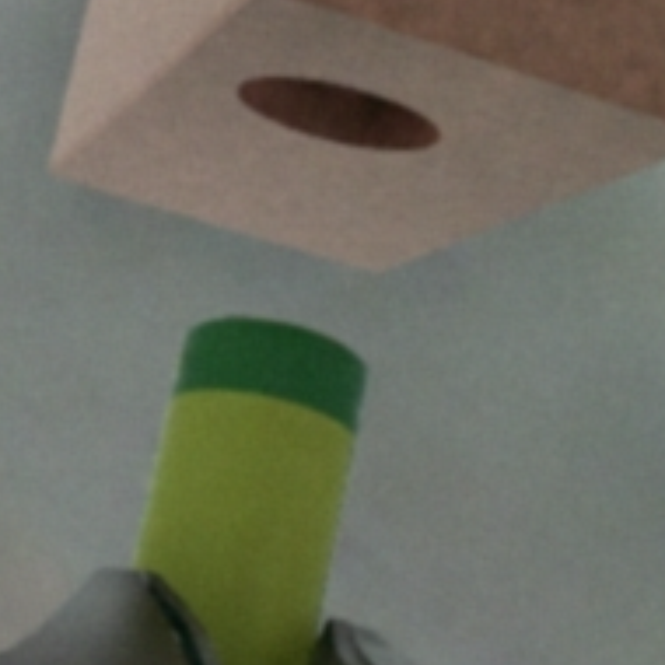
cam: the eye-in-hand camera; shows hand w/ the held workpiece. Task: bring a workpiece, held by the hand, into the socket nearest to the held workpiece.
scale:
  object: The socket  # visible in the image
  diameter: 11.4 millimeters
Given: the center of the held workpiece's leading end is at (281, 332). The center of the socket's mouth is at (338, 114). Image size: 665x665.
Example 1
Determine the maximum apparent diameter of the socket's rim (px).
208

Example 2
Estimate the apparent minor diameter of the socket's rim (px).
57

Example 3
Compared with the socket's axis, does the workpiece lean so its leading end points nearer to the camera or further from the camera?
further

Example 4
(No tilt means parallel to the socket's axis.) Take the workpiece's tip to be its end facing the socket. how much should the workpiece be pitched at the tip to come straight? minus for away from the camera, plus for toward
+10°

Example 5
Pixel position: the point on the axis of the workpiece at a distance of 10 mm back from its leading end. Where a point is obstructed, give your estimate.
(243, 508)

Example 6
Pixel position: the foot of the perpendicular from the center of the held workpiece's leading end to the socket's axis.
(285, 339)

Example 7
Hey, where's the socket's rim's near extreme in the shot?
(345, 85)

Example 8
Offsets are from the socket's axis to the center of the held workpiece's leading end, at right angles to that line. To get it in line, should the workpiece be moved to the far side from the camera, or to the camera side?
To the far side from the camera, 1.8 mm.

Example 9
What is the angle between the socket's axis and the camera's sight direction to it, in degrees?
75

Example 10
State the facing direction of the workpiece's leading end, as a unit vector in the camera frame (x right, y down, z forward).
[0.20, -0.95, 0.22]

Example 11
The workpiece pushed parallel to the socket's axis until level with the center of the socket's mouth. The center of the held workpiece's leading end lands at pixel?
(335, 104)

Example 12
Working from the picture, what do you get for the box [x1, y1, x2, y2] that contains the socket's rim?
[237, 76, 440, 150]

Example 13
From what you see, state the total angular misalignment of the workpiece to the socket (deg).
10
